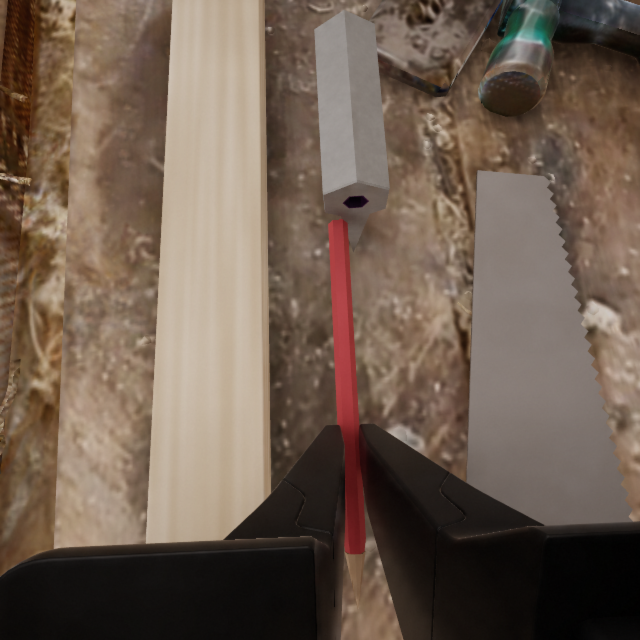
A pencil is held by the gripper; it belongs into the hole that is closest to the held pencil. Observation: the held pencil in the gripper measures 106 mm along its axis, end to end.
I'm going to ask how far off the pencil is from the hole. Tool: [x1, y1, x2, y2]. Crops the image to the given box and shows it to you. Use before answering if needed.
[270, 170, 420, 320]
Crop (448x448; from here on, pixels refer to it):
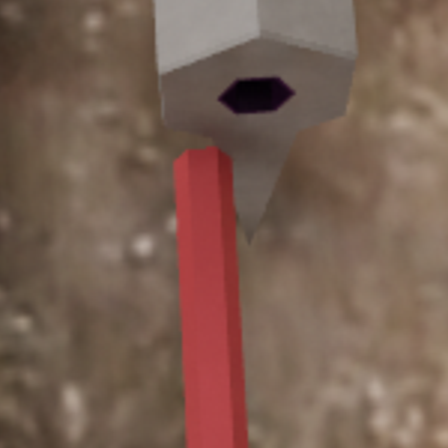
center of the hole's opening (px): (256, 95)
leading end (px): (202, 159)
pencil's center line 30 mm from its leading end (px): (217, 440)
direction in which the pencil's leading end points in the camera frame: [-0.04, -0.97, 0.23]
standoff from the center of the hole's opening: 2.5 mm
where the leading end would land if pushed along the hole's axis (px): (201, 137)

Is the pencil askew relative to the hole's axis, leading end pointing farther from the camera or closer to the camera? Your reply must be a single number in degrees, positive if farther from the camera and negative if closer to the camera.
0.9

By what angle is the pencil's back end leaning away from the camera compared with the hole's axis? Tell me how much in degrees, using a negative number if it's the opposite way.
-0.9

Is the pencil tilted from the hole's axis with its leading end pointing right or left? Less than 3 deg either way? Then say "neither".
neither

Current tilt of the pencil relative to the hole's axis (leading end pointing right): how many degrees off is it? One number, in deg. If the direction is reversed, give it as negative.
0.4

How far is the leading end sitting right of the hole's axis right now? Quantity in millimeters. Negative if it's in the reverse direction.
-5.8

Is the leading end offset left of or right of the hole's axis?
left

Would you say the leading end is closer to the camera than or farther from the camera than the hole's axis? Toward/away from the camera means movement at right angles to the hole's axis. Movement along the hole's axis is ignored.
farther

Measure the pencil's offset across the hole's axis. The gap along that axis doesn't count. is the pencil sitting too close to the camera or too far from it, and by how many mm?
too far from the camera, 7.6 mm
